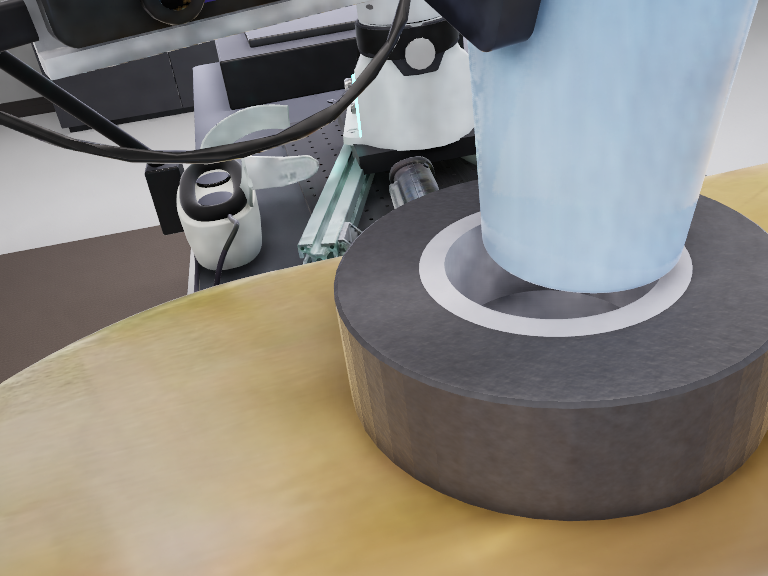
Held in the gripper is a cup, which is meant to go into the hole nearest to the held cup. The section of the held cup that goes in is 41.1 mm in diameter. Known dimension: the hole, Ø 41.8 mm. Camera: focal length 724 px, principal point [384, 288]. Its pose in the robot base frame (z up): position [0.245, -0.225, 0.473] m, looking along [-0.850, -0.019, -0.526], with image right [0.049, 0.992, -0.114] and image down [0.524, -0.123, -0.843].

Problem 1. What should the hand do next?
Tilt the cup's top 3° left, pivoting on its bottom. Move the cup 5.5 mm left and 3.7 mm closer to the camera. Then push it straight in.
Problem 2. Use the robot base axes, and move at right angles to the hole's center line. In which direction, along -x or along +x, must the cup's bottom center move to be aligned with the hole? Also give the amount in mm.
2.1 mm +x
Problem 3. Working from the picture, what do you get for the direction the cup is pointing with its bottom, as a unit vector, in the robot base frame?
[-0.05, -0.05, -1.00]
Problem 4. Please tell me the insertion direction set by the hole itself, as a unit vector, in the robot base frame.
[0.00, 0.00, -1.00]
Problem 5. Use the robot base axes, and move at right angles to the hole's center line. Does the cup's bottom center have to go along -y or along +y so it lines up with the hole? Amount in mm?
6.2 mm -y
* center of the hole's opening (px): [550, 258]
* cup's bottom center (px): [578, 240]
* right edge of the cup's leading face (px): [681, 246]
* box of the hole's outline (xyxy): [444, 210, 663, 319]
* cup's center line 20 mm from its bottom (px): [588, 146]
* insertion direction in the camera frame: [0.11, 0.84, 0.53]
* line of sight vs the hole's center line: 60°
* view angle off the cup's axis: 59°
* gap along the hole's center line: 1.9 mm
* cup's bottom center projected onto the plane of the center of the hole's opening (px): [578, 249]
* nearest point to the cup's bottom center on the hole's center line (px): [550, 249]
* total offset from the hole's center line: 6.6 mm
